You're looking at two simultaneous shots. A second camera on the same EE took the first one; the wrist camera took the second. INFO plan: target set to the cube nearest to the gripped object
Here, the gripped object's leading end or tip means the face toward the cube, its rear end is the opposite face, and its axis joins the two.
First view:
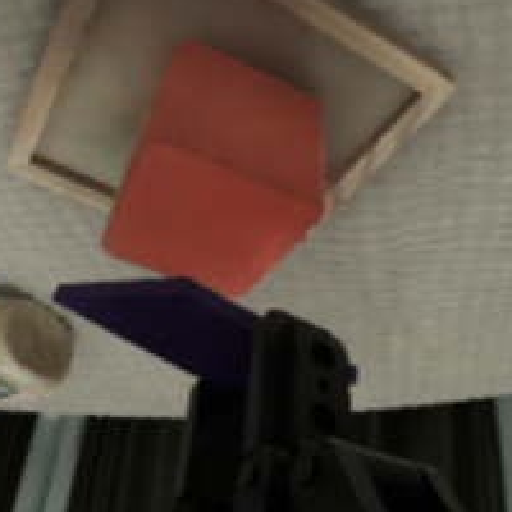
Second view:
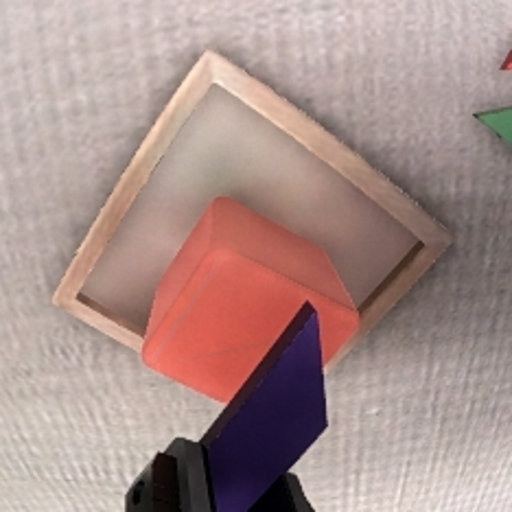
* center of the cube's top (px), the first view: (200, 235)
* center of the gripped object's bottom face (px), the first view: (208, 328)
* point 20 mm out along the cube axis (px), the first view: (192, 292)
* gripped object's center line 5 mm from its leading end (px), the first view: (203, 343)
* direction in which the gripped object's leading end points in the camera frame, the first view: [0.20, -0.56, 0.80]
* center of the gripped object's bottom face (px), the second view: (256, 433)
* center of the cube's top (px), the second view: (248, 346)
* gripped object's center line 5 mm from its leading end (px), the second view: (261, 445)
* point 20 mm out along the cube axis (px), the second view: (251, 389)
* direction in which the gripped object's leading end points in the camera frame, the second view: [-0.23, -0.41, 0.88]
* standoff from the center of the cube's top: 31.6 mm
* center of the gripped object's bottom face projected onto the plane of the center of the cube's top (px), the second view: (251, 360)
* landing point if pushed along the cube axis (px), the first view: (219, 233)
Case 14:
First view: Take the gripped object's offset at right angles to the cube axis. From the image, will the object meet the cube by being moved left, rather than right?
Yes
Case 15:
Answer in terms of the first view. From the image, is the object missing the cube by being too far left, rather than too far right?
No
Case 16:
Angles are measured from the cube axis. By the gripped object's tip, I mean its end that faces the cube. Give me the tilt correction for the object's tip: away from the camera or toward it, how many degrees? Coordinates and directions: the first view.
Toward the camera, 10°
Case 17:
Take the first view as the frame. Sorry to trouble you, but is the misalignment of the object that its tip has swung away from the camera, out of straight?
Yes
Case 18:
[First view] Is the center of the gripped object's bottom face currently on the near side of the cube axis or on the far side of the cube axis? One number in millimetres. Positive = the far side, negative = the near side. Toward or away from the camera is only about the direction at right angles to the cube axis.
-2.0
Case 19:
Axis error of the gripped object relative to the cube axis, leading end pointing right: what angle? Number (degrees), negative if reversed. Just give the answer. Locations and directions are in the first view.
+6
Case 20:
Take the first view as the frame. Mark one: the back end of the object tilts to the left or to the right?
left
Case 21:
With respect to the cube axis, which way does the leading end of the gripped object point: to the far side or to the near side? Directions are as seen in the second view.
far side
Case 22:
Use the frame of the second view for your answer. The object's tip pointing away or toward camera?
away
